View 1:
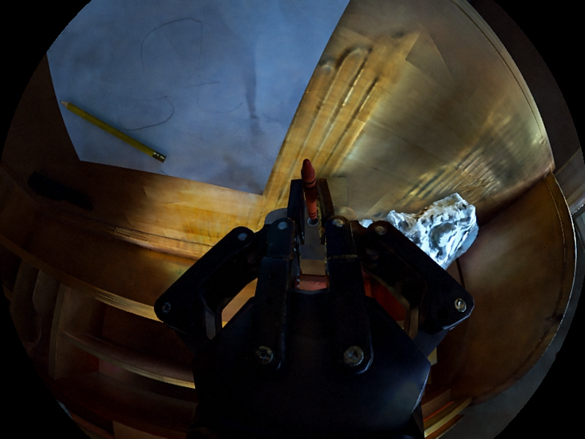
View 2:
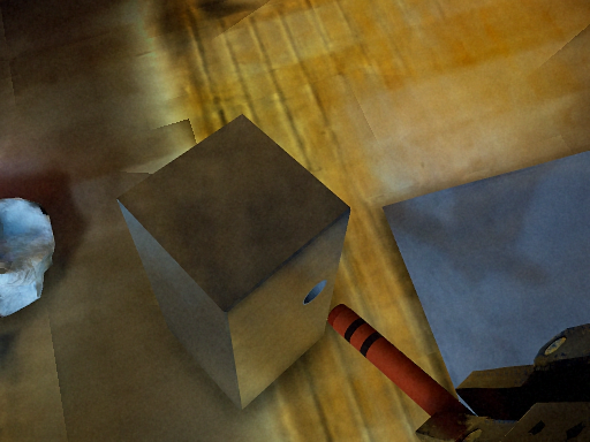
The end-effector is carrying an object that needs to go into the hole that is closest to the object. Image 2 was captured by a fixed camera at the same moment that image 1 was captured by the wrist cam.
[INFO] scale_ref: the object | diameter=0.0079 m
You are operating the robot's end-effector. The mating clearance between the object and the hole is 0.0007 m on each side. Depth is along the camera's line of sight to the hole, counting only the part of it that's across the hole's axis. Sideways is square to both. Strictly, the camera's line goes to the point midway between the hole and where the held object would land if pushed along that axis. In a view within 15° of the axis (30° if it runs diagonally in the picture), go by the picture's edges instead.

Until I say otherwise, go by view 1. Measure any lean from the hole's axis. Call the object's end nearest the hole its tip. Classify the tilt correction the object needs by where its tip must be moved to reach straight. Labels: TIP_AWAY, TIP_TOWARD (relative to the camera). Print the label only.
TIP_TOWARD
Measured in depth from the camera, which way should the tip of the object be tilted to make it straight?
Toward the camera
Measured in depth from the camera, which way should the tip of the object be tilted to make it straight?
Toward the camera
